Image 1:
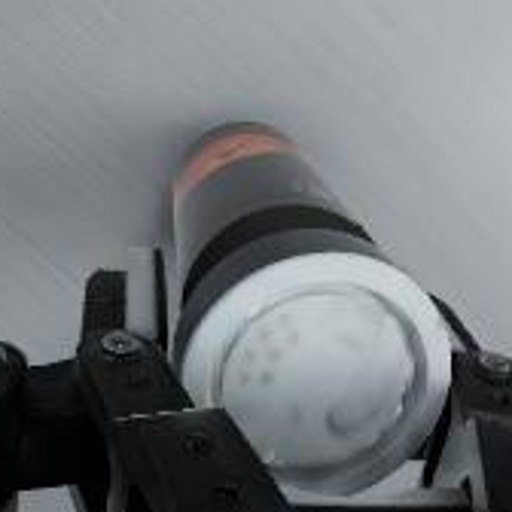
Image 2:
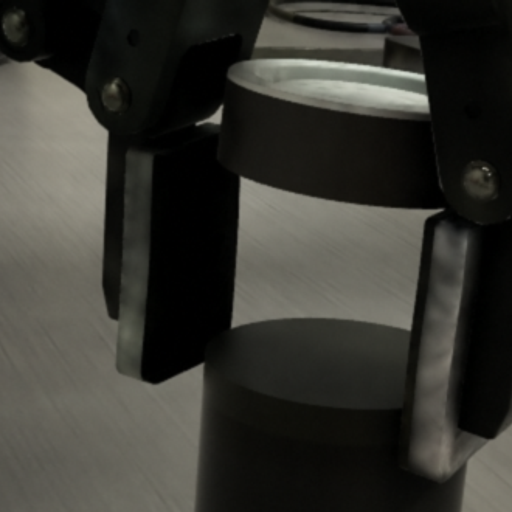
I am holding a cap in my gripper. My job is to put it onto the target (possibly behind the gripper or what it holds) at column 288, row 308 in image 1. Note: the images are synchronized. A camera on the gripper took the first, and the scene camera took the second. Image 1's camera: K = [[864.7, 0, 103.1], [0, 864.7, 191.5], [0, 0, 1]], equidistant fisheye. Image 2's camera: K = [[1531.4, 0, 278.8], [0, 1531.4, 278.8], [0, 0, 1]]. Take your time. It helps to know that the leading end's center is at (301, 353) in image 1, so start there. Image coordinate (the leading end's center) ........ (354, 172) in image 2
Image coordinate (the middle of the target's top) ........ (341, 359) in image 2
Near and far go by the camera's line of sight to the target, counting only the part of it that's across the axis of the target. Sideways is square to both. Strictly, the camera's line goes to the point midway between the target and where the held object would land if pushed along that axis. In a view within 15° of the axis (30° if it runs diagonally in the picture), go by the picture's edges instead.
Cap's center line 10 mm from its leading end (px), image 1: (314, 381)
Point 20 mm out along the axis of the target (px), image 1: (304, 356)
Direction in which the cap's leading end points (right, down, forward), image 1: [0.01, -0.24, 0.97]
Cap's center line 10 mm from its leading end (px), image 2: (364, 105)
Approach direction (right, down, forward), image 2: [-0.07, 0.96, 0.28]
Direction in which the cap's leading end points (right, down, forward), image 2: [-0.12, 0.95, 0.28]
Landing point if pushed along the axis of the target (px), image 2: (339, 349)
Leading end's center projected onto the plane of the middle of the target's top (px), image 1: (279, 288)
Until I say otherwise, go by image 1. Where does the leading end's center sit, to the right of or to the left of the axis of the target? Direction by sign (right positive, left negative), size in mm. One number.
-0.4
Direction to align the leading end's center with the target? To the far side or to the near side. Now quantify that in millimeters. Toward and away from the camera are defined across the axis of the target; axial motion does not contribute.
4.5 mm to the far side
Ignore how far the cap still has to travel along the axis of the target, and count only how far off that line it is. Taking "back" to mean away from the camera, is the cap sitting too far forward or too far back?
too far forward
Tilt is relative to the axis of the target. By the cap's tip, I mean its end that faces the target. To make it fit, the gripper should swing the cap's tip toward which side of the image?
Right
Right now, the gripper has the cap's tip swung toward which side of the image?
Left
